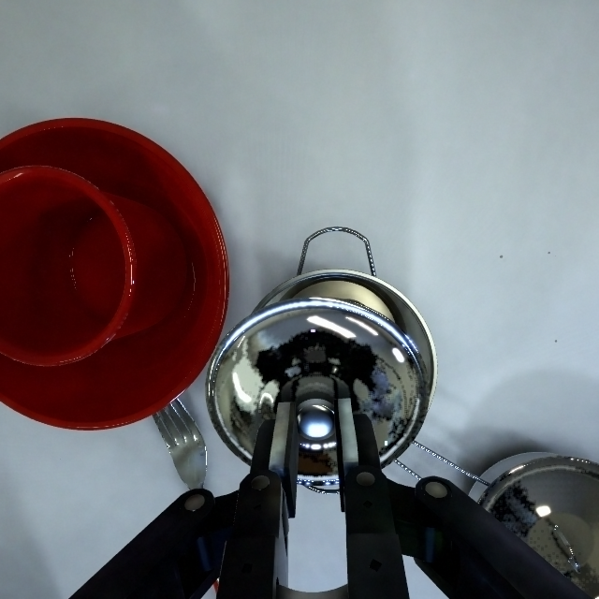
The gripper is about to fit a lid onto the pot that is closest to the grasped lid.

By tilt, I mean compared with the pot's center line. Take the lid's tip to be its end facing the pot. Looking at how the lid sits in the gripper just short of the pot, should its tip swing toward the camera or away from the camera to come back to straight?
Its tip should swing 16° away from the camera.
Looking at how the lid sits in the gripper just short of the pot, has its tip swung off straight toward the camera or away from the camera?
Its tip has swung 16° toward the camera.
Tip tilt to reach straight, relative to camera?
16° away from the camera.
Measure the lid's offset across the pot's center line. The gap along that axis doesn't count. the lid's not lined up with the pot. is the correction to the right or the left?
to the right
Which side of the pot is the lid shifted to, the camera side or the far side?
The far side, 8.7 mm.
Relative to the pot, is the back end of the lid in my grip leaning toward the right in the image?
Yes
